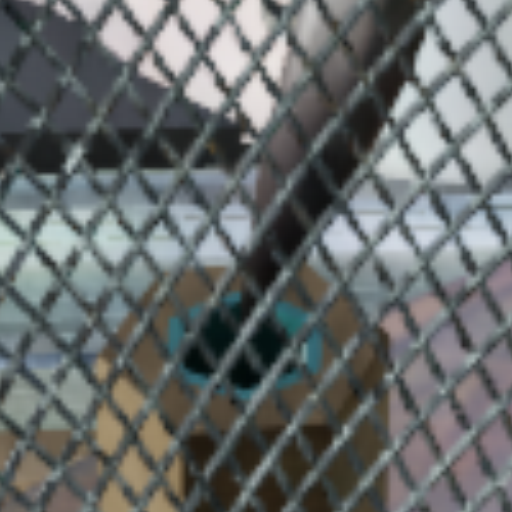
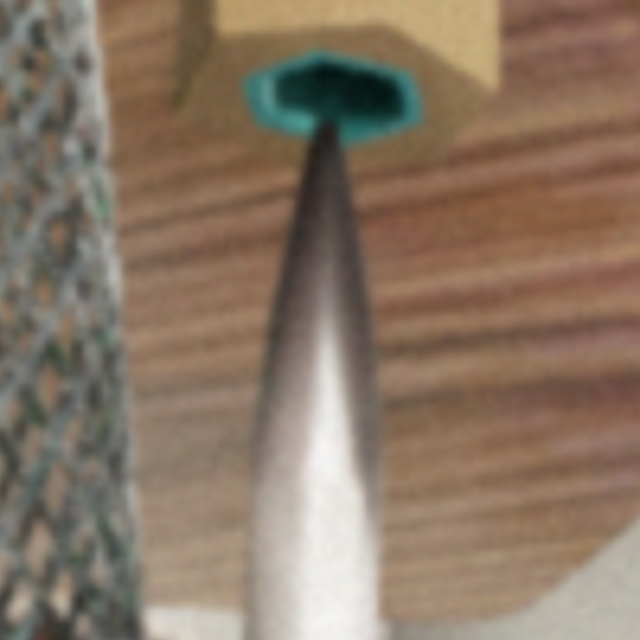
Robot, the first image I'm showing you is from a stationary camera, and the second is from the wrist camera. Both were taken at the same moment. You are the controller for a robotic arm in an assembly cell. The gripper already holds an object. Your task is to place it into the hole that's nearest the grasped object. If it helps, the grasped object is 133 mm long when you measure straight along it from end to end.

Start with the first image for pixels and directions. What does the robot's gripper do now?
Swing the object's tail end 18 degrees left and 7 degrees closer to the camera, pivoting on its leading end. Then push it straight in.

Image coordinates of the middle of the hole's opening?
[244, 344]

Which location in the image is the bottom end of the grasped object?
[248, 328]

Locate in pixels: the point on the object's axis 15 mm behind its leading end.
[315, 148]

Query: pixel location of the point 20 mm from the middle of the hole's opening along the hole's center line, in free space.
[242, 112]

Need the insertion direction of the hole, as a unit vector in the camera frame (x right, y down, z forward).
[-0.06, 0.80, 0.60]

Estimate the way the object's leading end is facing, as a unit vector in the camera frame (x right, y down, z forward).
[-0.35, 0.83, 0.44]

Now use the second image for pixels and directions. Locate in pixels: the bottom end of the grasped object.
[326, 123]

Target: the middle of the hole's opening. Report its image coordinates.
[334, 100]

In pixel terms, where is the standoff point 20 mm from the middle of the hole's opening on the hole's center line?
[327, 381]

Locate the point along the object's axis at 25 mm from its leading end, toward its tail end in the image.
[315, 512]

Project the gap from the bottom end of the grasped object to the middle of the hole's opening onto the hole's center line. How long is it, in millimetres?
1.7 mm

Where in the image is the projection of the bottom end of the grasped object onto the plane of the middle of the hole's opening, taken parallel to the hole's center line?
[327, 100]

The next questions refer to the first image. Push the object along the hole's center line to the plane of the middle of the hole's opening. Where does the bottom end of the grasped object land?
[248, 347]
